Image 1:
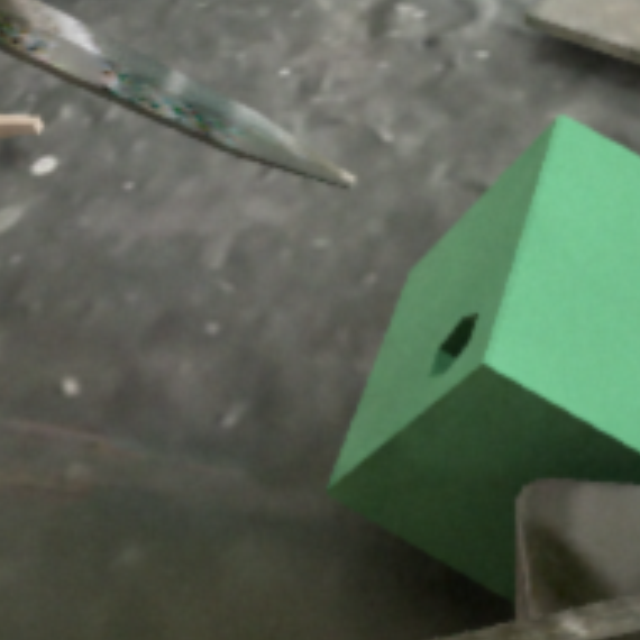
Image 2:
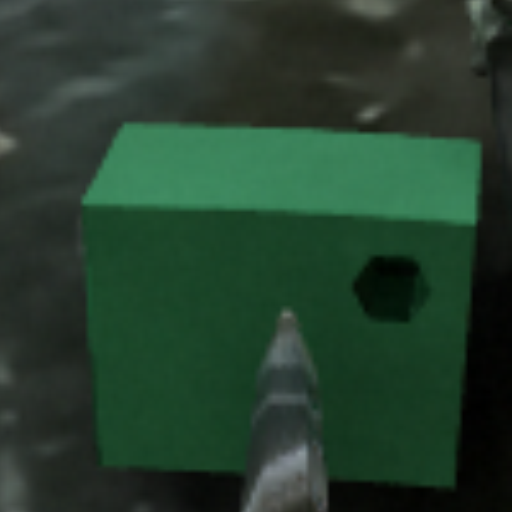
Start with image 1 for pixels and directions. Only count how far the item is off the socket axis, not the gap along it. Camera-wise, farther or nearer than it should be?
Farther
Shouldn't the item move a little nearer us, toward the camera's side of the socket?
Yes
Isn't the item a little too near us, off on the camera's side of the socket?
No
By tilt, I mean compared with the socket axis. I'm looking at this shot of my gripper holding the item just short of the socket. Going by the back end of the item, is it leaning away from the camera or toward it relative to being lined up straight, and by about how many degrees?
Toward the camera, 4°
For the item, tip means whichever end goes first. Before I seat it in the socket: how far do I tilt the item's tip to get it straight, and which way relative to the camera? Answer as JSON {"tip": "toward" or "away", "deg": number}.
{"tip": "toward", "deg": 4}
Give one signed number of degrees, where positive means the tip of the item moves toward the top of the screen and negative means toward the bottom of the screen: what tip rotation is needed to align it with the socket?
-4
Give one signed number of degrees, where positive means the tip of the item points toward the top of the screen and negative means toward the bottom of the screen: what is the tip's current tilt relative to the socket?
4
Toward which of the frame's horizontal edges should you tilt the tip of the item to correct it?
Toward the bottom edge
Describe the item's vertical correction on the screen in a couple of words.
Move it down
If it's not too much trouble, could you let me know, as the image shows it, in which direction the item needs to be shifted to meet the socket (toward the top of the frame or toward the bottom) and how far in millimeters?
Toward the bottom of the frame, 9 mm
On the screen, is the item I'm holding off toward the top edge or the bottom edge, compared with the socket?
top
